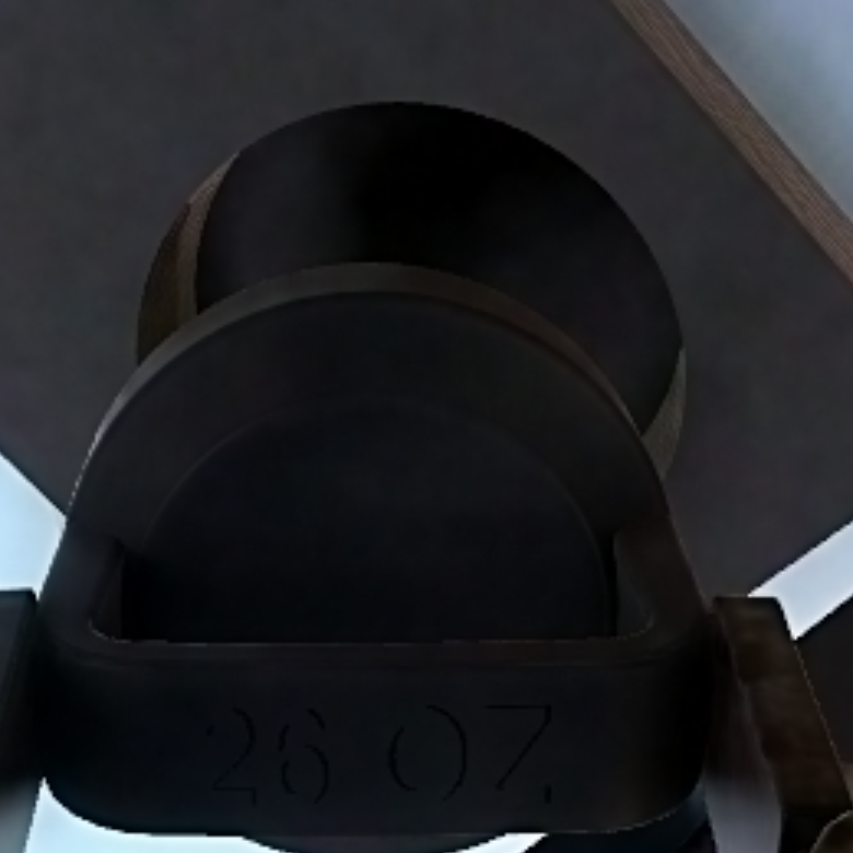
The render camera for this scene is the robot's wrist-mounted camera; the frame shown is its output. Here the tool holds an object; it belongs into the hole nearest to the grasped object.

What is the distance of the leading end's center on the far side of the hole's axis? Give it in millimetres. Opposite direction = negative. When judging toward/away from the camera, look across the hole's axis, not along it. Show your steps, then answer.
Leading end at (369, 550), hole at (405, 381)
Gap along the axis ≈ 31.3 mm
Pushed straight in, it lands at (404, 457)
Its miss has a component of 70.1 px to the far side
Scale that way ≈ 6.33 px/mm
Offset = 70.1 / 6.33 = 11.1 mm
Answer: 11.1

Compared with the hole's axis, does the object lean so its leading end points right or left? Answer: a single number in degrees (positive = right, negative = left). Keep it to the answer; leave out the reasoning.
-8

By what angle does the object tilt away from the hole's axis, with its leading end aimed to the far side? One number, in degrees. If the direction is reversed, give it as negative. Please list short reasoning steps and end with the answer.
If it were straight, the object would be seen about 28° from end-on
It's seen about 21° from end-on
Its tail end leans 28 - 21 = 7° to the near side, so its leading end points to the far side
Answer: 7

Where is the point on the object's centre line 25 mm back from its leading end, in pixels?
(370, 628)

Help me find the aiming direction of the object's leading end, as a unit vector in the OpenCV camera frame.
[-0.02, -0.35, 0.94]
